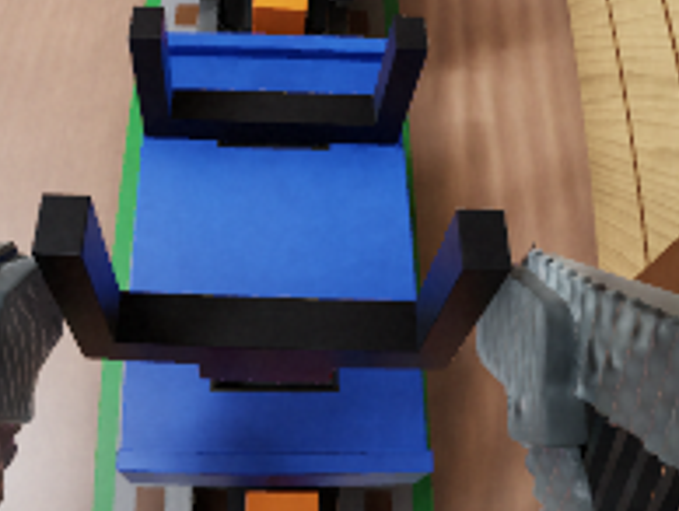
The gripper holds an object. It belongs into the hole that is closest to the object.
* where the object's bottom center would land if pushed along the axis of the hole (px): (261, 395)

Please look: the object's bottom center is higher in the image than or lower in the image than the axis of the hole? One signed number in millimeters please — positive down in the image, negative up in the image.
6.6

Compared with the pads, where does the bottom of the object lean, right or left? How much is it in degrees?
0.0°

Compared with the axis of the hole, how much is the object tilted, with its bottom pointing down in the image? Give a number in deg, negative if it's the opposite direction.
3.6

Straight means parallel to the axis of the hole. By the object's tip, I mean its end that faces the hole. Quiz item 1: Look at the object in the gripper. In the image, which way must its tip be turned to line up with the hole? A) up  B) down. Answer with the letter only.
A

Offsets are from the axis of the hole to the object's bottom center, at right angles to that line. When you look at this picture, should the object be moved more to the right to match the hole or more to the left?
right

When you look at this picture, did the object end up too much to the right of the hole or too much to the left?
left
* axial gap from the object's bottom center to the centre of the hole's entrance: 22.2 mm
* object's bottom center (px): (264, 362)
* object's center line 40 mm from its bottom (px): (273, 244)
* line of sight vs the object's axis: 19.6°
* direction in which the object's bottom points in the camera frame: [-0.08, 0.52, 0.85]
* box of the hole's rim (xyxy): [215, 335, 333, 386]
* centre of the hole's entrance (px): (274, 361)
